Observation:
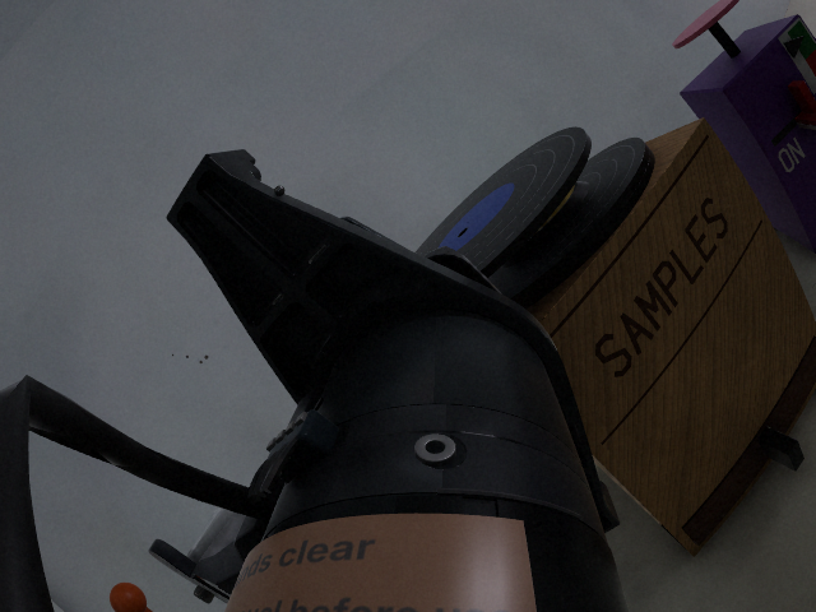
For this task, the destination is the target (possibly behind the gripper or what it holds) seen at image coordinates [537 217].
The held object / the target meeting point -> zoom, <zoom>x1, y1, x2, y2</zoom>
<zoom>290, 90, 610, 410</zoom>
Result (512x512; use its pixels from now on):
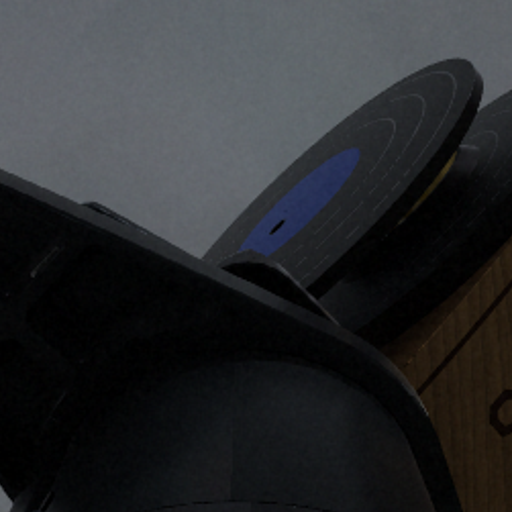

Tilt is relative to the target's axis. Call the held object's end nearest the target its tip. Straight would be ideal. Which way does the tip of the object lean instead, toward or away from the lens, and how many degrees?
Away from the lens, 7°

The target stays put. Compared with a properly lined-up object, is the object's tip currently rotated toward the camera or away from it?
The tip is rotated 7° away from the camera.

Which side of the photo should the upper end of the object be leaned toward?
The left.

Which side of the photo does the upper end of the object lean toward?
The right.

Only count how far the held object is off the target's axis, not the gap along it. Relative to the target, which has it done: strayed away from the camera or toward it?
toward

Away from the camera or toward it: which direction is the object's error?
Toward the camera.

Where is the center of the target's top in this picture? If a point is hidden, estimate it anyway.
[396, 203]

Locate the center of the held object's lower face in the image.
[302, 216]

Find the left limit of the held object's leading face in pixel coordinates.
[148, 361]

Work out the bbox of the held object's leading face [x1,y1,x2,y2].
[147, 67, 482, 389]

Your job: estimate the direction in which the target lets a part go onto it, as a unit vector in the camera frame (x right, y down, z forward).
[0.72, 0.68, 0.11]

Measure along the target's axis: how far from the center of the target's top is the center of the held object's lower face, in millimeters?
22 mm

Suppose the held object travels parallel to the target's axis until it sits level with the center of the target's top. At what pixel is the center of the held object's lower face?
[348, 262]
